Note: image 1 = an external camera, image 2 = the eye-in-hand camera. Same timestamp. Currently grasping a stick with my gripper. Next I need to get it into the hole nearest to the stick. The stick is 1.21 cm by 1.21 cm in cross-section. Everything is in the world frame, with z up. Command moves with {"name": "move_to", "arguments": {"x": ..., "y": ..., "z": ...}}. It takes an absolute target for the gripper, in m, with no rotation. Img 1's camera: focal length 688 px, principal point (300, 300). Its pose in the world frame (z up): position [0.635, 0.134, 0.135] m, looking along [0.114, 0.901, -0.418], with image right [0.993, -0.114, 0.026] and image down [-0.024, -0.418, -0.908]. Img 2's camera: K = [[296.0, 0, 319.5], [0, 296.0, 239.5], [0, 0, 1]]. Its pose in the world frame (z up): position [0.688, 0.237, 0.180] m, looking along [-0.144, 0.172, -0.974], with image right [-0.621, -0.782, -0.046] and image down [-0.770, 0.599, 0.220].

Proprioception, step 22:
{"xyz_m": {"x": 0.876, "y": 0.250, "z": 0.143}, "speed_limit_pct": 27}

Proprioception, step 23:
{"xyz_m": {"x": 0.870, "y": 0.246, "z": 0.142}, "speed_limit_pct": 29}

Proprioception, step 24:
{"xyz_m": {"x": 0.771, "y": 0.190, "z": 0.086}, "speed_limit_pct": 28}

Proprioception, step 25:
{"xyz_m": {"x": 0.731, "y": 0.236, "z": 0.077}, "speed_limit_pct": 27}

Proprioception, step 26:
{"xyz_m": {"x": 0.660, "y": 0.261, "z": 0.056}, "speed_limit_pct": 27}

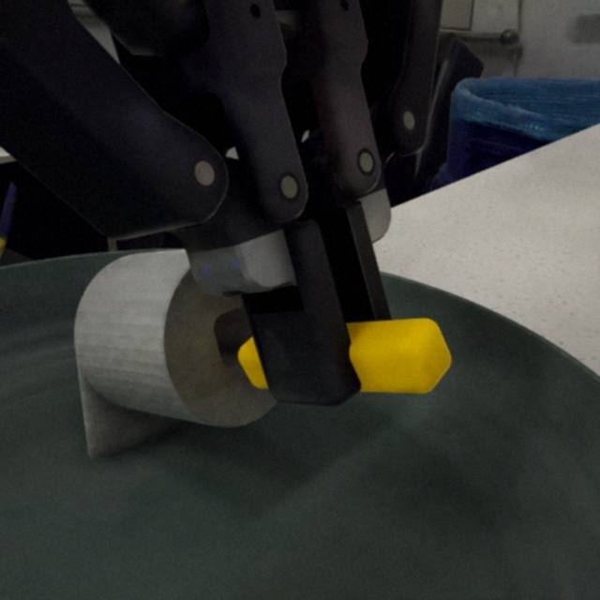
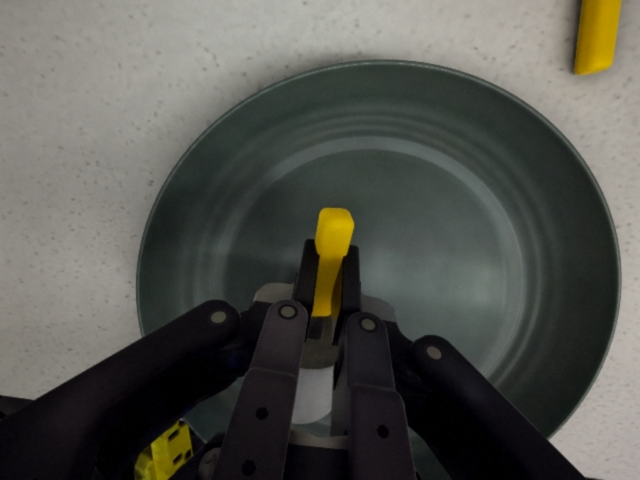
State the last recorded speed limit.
27%
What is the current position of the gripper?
{"x": 0.660, "y": 0.261, "z": 0.056}
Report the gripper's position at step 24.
{"x": 0.771, "y": 0.190, "z": 0.086}
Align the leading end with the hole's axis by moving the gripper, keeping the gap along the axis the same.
{"name": "move_to", "arguments": {"x": 0.661, "y": 0.264, "z": 0.060}}
